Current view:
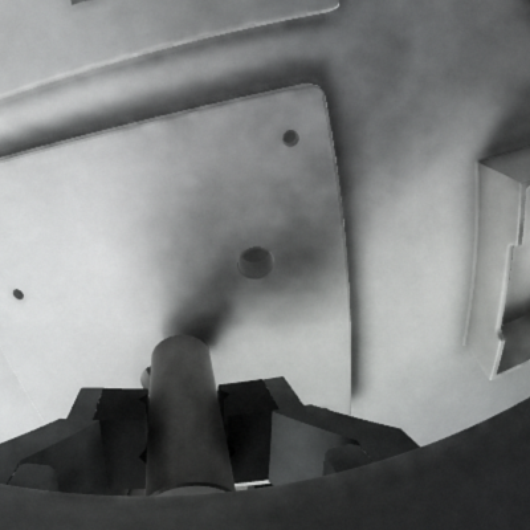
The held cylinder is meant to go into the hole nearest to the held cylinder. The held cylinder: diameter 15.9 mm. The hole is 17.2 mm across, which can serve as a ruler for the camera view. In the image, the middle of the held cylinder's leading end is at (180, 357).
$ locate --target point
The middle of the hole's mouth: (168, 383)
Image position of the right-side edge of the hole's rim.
(196, 388)
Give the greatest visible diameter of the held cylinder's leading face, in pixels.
59
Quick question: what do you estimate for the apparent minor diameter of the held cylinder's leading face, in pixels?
46
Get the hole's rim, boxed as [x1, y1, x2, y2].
[141, 363, 196, 401]
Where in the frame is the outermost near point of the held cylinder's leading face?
(185, 334)
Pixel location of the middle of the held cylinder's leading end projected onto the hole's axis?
(165, 396)
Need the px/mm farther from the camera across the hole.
2.2
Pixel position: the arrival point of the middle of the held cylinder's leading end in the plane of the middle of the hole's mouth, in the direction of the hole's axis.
(183, 345)
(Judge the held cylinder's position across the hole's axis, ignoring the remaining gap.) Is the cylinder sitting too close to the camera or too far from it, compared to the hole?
Too close
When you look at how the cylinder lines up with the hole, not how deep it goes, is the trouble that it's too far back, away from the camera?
No
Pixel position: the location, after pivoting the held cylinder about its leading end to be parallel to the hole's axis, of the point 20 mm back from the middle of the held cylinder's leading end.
(170, 412)
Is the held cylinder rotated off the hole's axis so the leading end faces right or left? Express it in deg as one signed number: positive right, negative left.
-8
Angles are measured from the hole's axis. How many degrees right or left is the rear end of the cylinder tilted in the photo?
8° right.
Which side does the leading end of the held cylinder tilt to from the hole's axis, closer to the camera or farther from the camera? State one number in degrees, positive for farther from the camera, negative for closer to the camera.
+8
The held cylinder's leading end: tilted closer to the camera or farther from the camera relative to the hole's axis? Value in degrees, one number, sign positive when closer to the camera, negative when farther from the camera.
-8
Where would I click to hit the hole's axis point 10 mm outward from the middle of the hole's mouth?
(163, 406)
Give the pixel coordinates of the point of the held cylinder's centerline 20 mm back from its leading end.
(184, 405)
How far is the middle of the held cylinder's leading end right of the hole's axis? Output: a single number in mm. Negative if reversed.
+2
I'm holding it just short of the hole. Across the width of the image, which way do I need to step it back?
To the left.
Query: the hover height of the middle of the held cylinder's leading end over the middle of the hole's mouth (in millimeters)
6
